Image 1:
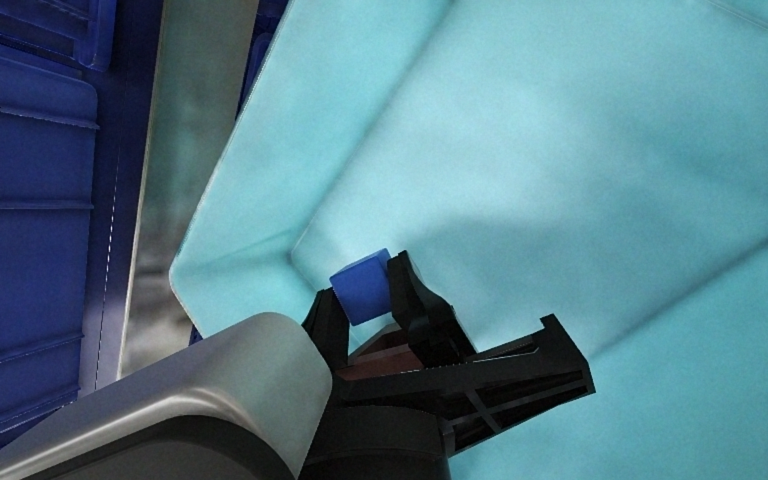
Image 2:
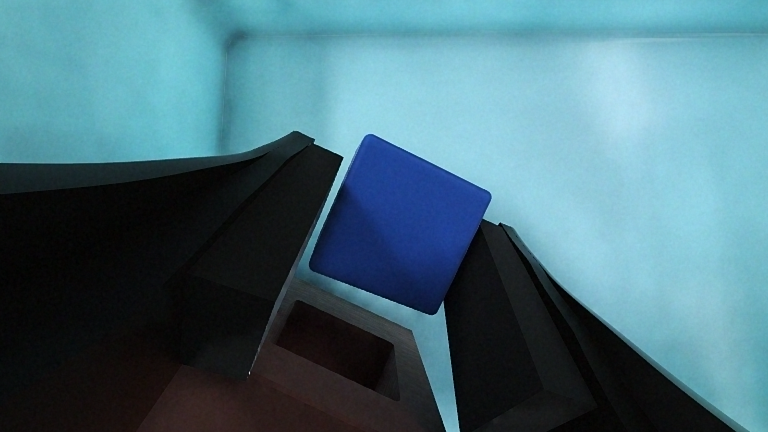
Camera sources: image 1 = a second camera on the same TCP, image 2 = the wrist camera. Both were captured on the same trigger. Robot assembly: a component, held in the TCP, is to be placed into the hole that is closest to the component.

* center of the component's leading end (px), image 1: (381, 308)
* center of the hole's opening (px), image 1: (393, 338)
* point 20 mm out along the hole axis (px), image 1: (382, 309)
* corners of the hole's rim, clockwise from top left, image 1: (356, 357), (382, 334), (427, 321), (407, 343)
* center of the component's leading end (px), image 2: (367, 272)
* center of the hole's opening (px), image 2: (337, 339)
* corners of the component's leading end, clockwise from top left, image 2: (317, 238), (405, 273), (436, 320), (305, 271)
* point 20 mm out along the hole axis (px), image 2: (366, 274)
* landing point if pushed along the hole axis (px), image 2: (337, 339)
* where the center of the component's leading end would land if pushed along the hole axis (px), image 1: (393, 338)
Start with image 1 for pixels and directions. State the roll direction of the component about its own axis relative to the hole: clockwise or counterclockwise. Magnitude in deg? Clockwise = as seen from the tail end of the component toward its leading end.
13 deg counterclockwise
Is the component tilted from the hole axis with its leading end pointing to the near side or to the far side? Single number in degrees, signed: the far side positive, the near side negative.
8
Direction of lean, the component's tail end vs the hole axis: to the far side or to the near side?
near side
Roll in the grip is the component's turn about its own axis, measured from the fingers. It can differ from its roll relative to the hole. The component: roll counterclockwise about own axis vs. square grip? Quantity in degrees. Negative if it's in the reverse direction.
0
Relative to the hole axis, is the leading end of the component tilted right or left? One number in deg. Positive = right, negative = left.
4
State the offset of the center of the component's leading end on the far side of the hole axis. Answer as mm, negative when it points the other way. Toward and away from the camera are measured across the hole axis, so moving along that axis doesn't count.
0
